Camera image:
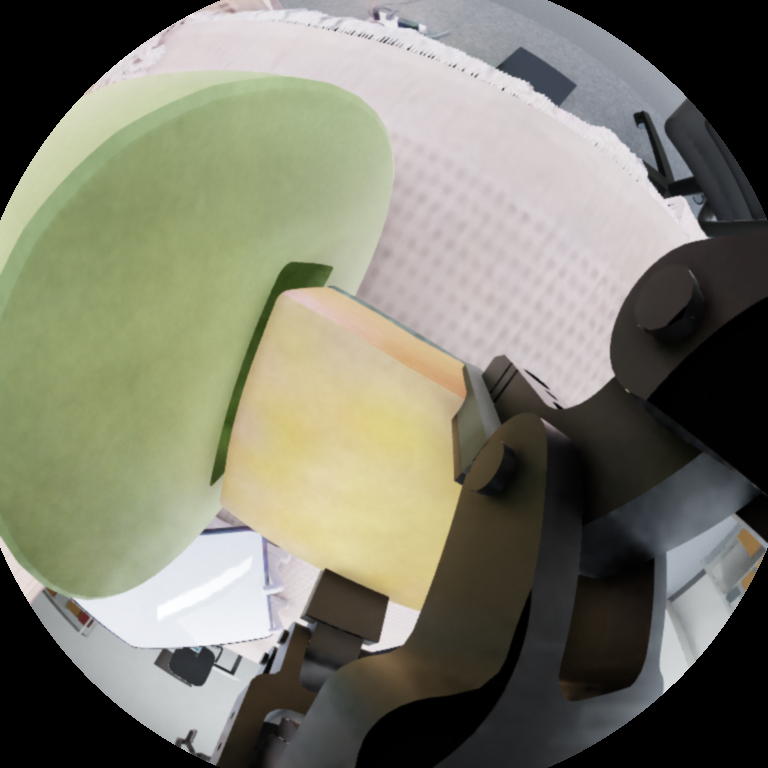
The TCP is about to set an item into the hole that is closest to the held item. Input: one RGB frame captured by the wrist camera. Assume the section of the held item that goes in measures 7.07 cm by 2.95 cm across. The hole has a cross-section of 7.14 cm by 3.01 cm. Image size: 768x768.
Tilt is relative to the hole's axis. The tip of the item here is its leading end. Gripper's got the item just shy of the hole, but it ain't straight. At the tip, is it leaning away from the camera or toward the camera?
Away
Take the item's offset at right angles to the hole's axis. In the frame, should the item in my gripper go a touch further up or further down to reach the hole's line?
up
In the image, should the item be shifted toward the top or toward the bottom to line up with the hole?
Toward the top
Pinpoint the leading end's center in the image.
(261, 403)
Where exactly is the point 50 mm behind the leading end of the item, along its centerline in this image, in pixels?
(418, 498)
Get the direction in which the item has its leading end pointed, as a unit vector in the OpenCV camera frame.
[-0.86, -0.52, 0.00]
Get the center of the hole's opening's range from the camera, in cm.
8.1 cm
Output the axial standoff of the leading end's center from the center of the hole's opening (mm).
3.2 mm
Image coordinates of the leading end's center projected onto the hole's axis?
(269, 390)
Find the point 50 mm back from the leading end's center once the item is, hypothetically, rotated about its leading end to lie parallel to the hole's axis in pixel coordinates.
(415, 495)
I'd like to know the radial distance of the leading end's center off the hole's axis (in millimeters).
4.2 mm
